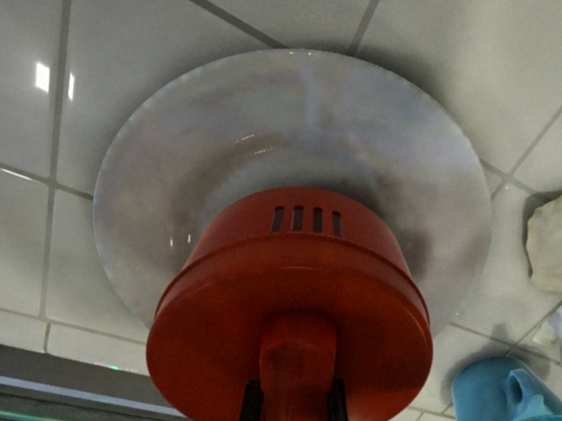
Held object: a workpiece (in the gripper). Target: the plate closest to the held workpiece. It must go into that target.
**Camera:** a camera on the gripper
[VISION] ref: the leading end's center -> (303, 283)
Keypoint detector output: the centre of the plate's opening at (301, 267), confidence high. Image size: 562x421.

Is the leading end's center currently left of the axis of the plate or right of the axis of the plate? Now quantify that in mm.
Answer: Right, 1 mm
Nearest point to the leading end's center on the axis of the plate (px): (301, 270)
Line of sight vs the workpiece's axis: 39 degrees
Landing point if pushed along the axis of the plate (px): (303, 281)

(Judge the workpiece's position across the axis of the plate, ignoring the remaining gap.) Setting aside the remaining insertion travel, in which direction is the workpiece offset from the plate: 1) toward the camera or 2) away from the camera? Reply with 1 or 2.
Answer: 2

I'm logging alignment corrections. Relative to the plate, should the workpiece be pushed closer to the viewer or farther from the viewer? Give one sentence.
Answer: It should be pushed closer to the viewer.

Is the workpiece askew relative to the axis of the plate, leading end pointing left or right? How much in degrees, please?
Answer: Right, 1 degree

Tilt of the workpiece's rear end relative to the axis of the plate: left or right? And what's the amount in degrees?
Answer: Left, 1 degree

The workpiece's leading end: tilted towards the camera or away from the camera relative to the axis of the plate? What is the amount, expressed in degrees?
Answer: Towards, 1 degree
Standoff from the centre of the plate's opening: 2 mm
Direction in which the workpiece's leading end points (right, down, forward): [-0.07, -0.56, 0.83]
